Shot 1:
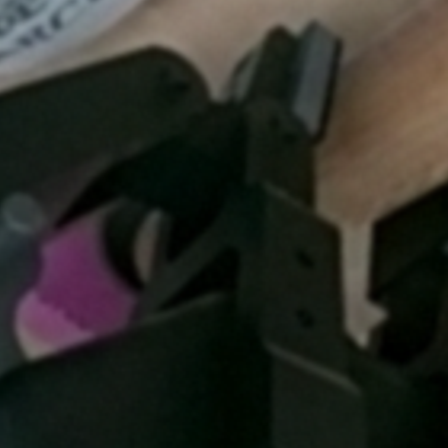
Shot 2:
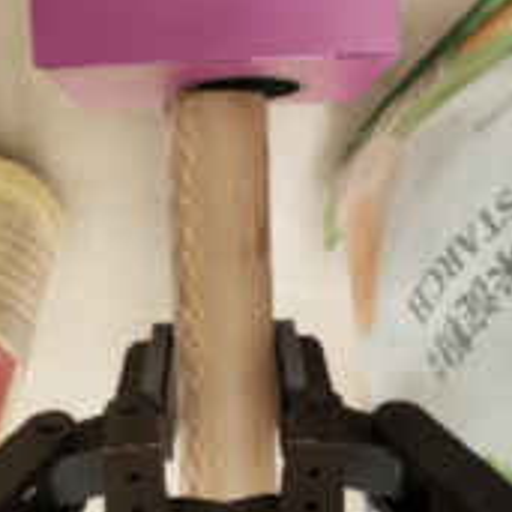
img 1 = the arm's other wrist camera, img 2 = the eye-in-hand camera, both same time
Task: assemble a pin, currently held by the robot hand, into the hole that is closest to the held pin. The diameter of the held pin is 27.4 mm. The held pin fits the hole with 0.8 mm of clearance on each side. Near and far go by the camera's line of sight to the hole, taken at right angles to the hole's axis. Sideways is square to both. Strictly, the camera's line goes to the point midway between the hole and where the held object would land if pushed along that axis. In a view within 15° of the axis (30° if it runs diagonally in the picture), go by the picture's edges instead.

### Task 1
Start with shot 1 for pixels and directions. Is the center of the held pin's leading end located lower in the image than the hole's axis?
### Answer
Yes
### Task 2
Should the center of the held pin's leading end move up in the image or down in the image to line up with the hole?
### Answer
Up
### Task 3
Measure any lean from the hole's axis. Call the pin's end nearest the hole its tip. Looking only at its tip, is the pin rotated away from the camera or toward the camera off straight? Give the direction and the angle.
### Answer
Toward the camera, 4°
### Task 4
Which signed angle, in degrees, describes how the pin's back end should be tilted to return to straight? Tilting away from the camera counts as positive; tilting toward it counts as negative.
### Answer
-4°
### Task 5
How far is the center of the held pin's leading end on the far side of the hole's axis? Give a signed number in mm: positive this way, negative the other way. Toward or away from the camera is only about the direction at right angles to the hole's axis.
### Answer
3.0
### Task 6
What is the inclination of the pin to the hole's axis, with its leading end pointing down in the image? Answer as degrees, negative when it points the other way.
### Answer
2
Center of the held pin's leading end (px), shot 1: (182, 258)
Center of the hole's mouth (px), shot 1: (156, 240)
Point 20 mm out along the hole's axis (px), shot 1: (188, 220)
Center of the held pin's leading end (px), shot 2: (215, 96)
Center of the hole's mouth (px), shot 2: (245, 90)
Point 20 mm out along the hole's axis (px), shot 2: (247, 167)
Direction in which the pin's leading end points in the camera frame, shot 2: [-0.03, -0.99, -0.14]
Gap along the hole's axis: 1.5 mm
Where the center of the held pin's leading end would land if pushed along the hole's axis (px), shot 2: (215, 90)
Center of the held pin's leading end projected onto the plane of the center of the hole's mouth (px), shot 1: (180, 260)
